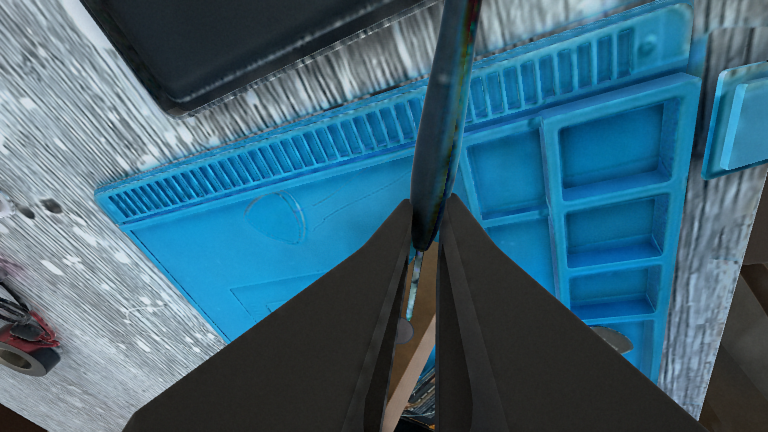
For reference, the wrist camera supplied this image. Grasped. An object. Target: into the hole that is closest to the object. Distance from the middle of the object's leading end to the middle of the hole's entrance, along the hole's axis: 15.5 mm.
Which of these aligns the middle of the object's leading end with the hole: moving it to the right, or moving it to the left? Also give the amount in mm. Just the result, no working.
3.2 mm left
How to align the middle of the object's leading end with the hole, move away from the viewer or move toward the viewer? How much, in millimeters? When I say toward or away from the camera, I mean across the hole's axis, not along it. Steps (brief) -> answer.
Leading end at (408,320), hole at (397,329)
Gap along the axis ≈ 15.5 mm
Pushed straight in, it lands at (403,346)
Its miss has a component of 14.6 px toward the viewer
Scale that way ≈ 2.2 px/mm
Offset = 14.6 / 2.2 = 6.6 mm
Final answer: 6.6 mm away
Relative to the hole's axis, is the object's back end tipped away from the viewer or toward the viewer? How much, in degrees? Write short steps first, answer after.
Leading end at (408,320)
50 mm back along its center line: (429,200)
If it were straight, that would be at (431,202)
The difference has a component of 1.6 px away from the viewer
At about 1.9 px/mm, that's 1.6 / 1.9 = 0.8 mm
Its back end leans asin(0.8 / 50) = 1° that way, so its leading end points toward the viewer
Final answer: 1° away
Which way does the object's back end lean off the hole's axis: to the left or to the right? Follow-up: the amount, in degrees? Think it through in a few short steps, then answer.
Leading end at (408,320)
50 mm back along its center line: (429,200)
If it were straight, that would be at (431,202)
The difference has a component of 2.6 px to the left
At about 3.73 px/mm, that's 2.6 / 3.73 = 0.7 mm
Its back end leans asin(0.7 / 50) = 1° that way, so its leading end points to the right
Final answer: 1° left
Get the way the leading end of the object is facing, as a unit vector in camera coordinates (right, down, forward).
[-0.07, 0.83, 0.55]
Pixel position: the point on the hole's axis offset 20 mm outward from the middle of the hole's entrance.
(403,295)
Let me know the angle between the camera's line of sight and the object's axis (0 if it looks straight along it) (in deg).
39
